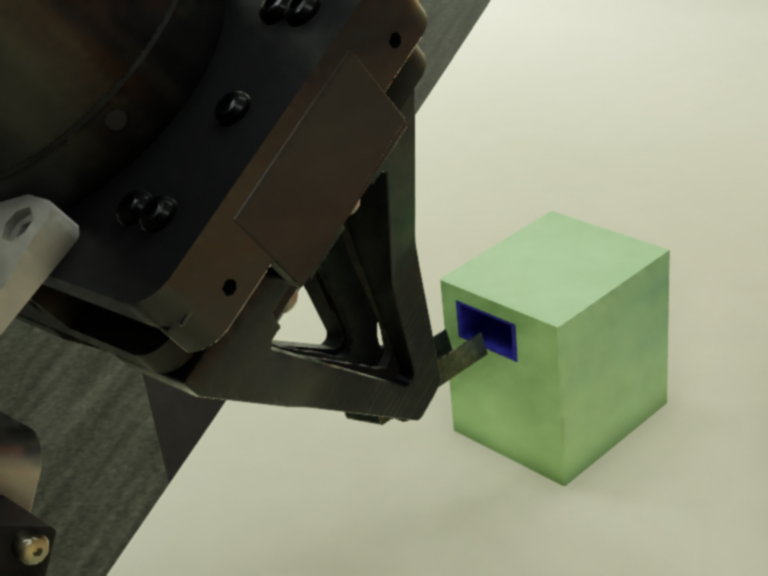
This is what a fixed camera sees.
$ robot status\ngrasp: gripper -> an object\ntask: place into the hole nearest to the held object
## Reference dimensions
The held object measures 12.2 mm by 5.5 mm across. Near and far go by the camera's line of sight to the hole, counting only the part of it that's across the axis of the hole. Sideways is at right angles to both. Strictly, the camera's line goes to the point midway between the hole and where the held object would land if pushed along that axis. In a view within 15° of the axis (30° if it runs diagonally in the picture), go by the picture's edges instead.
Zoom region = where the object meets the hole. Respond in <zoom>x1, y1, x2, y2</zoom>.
<zoom>420, 270, 560, 410</zoom>
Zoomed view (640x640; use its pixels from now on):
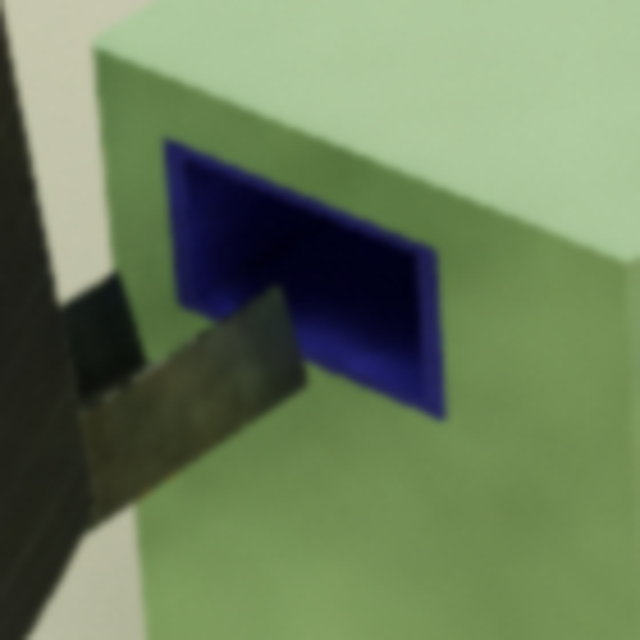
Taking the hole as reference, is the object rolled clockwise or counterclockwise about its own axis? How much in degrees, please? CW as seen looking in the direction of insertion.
17° counterclockwise
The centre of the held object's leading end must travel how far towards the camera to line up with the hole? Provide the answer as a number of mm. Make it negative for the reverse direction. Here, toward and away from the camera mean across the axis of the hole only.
4.3
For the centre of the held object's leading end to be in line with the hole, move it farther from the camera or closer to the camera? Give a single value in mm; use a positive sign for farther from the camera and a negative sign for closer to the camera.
-4.3
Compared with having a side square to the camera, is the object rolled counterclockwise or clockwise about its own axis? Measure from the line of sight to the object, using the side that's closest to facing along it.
clockwise
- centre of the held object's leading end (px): (210, 327)
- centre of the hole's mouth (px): (303, 278)
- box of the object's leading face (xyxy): [112, 270, 311, 385]
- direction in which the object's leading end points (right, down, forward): [0.70, -0.41, 0.58]
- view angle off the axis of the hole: 52°
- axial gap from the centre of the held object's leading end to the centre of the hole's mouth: 3.3 mm
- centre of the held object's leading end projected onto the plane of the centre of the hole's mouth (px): (254, 298)
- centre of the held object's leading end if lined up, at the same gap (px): (259, 307)
